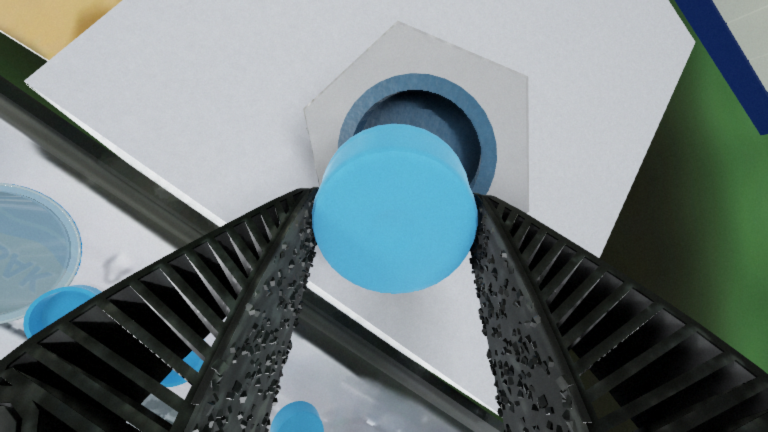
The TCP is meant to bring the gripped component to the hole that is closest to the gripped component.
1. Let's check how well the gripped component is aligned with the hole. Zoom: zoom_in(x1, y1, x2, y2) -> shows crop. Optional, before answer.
zoom_in(240, 10, 560, 330)
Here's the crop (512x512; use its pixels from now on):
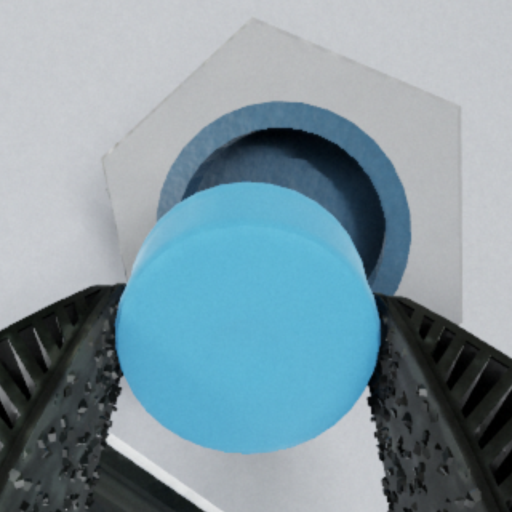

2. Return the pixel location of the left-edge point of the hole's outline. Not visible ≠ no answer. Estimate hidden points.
[176, 233]

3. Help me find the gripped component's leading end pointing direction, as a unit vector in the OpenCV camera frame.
[0.03, -0.46, 0.89]

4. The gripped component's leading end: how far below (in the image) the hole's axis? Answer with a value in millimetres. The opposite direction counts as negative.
3.1

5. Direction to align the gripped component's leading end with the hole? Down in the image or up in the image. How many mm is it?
Up, 3.1 mm

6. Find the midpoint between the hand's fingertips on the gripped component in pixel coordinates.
[247, 305]

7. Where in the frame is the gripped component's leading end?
[247, 298]

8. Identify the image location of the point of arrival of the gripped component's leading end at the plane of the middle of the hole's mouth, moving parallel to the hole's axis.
[276, 255]

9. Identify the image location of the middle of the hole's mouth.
[277, 239]

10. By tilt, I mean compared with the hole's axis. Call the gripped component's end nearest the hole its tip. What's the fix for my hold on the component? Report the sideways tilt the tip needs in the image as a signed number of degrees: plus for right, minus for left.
12°

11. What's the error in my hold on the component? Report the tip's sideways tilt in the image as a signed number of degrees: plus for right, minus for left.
-12°

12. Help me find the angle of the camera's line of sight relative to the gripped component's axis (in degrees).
24°

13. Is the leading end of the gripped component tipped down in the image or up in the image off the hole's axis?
Up
